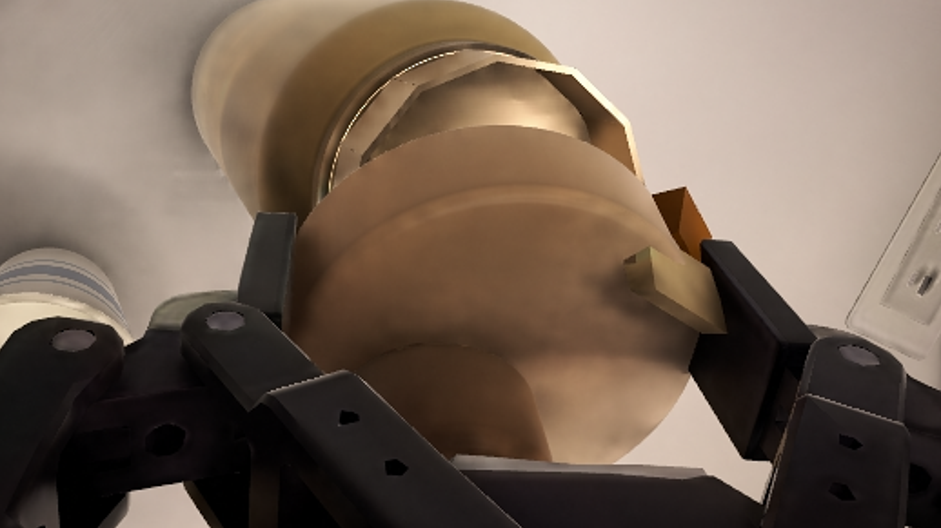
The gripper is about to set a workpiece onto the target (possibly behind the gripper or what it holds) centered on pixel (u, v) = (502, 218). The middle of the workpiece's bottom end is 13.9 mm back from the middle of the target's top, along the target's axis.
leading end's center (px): (474, 297)
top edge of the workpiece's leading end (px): (494, 121)
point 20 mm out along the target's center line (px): (545, 242)
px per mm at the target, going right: 4.5
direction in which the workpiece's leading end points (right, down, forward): [-0.08, -0.55, 0.83]
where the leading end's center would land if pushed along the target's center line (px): (449, 276)

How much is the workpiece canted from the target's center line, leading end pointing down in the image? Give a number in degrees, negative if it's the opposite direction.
-19

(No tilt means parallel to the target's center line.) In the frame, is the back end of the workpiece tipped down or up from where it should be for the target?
down

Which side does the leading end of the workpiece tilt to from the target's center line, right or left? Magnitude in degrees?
right, 10°

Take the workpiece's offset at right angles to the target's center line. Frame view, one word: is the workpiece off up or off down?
down
